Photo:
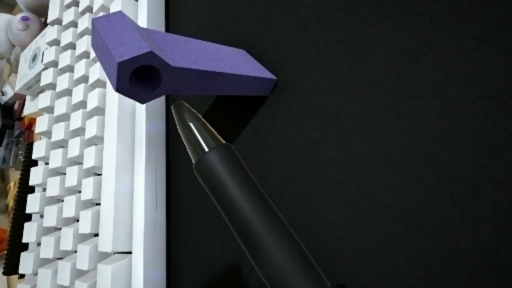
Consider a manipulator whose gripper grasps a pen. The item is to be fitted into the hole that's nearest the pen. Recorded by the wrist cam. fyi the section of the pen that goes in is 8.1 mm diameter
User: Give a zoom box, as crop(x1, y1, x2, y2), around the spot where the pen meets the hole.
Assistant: crop(70, 0, 310, 240)
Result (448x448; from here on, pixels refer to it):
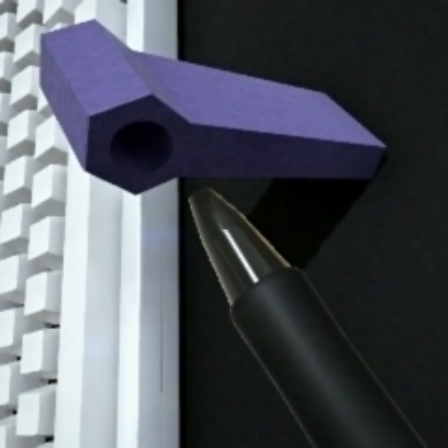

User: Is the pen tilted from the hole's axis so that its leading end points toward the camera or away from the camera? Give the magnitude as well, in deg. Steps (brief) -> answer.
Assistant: If it were straight, the pen would be seen about 43° from end-on
It's seen about 58° from end-on
Its tail end leans 58 - 43 = 15° away from the camera, so its leading end points toward the camera
=> 15° toward

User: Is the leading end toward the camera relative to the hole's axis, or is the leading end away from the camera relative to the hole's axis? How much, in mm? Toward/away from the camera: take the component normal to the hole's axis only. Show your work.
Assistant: Leading end at (200, 196), hole at (143, 148)
Gap along the axis ≈ 19.9 mm
Pushed straight in, it lands at (150, 125)
Its miss has a component of 17.3 px toward the camera
Scale that way ≈ 5.55 px/mm
Offset = 17.3 / 5.55 = 3.1 mm
=> 3.1 mm toward
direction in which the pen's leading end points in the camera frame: [-0.59, -0.78, 0.23]
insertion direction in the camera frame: [-0.58, -0.67, 0.47]
